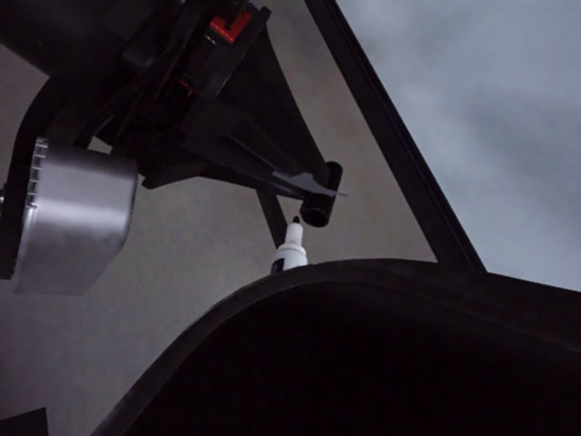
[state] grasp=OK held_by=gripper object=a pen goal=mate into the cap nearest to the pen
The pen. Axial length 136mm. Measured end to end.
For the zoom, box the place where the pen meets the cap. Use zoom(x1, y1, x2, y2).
zoom(260, 170, 360, 270)
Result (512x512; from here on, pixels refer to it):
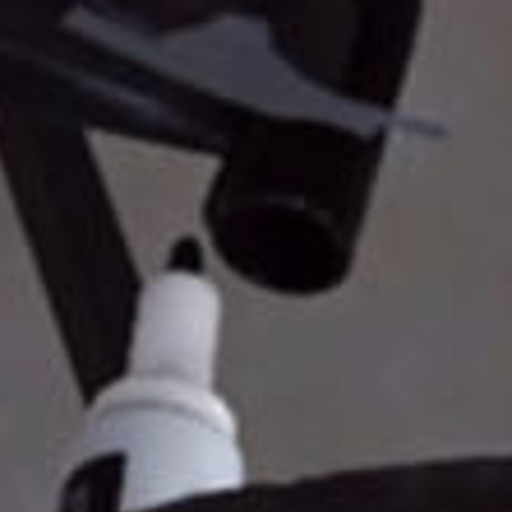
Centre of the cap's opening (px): (279, 247)
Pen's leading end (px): (189, 239)
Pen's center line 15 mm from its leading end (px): (171, 357)
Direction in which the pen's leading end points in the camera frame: [0.12, -0.70, 0.71]
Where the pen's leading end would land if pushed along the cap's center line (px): (197, 219)
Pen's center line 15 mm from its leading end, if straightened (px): (140, 361)

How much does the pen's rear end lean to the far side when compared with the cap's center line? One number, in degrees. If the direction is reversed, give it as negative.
-8

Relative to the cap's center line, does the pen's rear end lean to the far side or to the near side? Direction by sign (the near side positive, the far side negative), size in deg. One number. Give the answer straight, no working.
8

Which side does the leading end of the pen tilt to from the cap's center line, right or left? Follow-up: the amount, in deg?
10 deg left

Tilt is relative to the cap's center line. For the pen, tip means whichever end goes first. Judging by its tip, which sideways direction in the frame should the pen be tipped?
Right

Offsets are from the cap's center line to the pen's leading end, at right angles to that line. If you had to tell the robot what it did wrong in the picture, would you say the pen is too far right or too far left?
I'd say it's too far left.

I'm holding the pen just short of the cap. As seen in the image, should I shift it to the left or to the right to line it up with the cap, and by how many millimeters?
To the right, 8.3 mm
